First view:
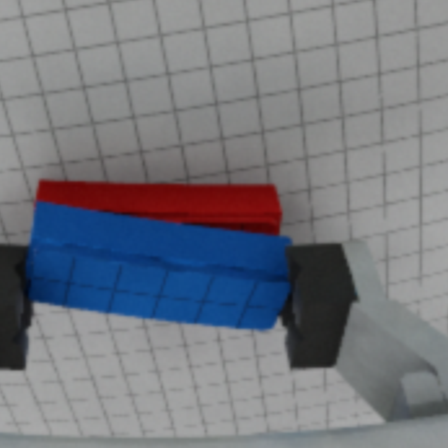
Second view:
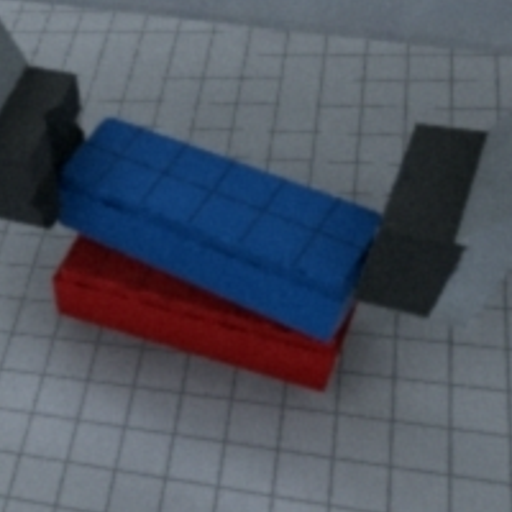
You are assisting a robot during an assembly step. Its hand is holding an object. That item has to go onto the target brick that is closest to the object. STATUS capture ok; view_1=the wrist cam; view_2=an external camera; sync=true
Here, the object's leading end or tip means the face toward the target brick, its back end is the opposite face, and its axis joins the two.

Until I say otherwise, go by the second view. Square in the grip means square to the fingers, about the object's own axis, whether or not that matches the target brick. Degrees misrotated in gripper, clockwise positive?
+12°

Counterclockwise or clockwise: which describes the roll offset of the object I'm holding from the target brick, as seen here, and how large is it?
Clockwise, 10°.

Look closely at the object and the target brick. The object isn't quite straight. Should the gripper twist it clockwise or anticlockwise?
anticlockwise

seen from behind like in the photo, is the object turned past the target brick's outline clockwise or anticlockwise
clockwise

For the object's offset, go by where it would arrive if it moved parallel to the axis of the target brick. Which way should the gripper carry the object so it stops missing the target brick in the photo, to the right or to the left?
It should carry it to the left.

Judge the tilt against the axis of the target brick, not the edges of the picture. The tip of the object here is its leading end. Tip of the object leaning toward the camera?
No

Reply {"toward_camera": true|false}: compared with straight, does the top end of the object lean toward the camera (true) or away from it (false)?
{"toward_camera": true}

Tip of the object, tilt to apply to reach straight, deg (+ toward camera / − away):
4°

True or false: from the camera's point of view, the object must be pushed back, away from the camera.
False
